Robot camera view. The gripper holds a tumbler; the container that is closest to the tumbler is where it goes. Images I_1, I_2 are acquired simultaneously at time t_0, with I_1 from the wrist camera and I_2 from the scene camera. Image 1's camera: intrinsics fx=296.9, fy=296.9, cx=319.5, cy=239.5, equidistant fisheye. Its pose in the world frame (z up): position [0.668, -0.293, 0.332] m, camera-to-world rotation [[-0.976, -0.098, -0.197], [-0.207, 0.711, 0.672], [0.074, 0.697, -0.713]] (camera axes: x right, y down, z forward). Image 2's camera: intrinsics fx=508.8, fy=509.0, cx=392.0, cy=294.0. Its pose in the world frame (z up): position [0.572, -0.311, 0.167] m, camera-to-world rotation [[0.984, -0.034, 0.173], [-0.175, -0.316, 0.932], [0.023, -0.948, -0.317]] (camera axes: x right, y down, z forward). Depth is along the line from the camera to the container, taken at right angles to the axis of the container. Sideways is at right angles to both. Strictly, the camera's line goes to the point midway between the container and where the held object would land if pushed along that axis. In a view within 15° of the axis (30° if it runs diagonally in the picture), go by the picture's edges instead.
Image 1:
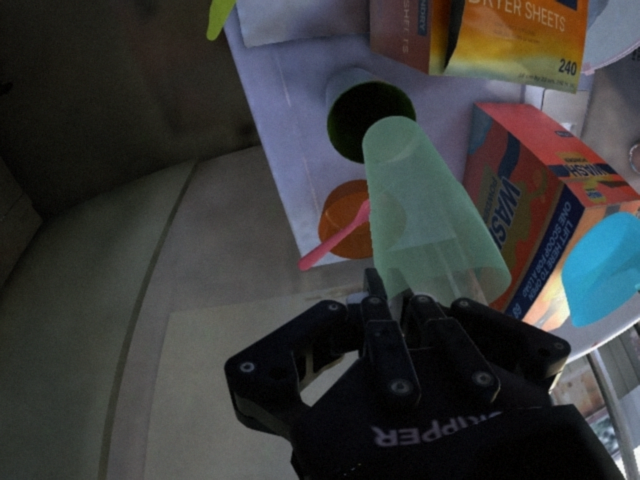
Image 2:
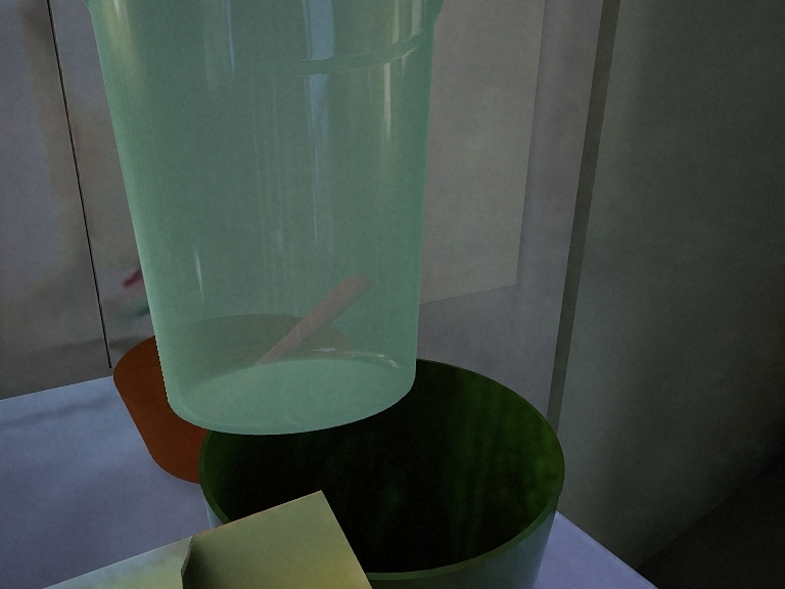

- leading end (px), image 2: (297, 388)
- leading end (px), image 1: (392, 141)
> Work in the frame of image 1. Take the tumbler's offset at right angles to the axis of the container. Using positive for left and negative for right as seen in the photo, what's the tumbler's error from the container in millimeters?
-7.0 mm
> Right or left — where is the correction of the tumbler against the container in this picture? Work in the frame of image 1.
Left
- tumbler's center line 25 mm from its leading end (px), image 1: (400, 159)
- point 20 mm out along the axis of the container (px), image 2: (384, 350)
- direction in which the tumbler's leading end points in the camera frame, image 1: [-0.06, -0.81, 0.58]
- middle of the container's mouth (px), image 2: (382, 432)
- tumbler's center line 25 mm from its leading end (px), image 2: (290, 278)
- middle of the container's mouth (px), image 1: (372, 124)
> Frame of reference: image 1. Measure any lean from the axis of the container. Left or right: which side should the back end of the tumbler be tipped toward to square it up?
Right
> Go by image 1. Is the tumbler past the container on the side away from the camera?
Yes
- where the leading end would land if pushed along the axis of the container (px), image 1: (390, 137)
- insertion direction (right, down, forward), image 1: [-0.07, -0.70, 0.71]
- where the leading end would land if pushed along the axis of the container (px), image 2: (298, 419)
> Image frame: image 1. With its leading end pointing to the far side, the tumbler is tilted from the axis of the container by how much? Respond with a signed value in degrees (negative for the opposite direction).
-8
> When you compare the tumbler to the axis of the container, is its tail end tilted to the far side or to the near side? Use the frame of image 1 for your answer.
far side
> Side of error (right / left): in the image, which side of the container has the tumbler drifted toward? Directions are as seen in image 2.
Left
